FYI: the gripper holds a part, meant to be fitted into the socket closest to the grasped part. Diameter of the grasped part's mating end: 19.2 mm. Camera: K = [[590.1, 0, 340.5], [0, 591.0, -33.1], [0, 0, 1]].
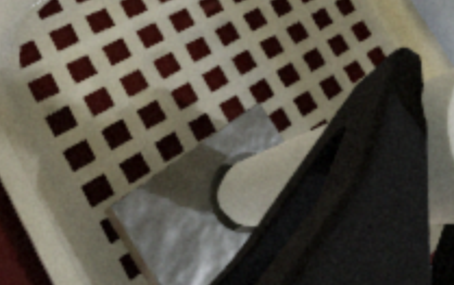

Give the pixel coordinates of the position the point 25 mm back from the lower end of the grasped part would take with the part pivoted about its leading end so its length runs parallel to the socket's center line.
(260, 189)
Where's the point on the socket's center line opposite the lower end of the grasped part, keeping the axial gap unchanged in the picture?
(250, 191)
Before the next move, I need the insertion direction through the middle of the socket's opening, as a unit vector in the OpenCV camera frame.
[-0.38, 0.38, 0.84]
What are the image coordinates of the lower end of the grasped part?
(240, 194)
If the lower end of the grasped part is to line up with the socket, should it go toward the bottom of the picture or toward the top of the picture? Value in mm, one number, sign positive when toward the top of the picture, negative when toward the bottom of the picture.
1.0
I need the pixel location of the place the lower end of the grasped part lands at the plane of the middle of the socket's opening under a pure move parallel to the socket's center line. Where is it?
(238, 194)
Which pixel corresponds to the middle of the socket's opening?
(247, 191)
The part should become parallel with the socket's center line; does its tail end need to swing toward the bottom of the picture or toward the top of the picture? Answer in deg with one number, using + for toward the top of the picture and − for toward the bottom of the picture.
0
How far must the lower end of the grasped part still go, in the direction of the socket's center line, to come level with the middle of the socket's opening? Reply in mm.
Hard to tell when looking along the axis: roughly 0 to 13 mm. A look from the side would settle it.
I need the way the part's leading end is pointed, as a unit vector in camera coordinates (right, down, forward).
[-0.38, 0.38, 0.84]
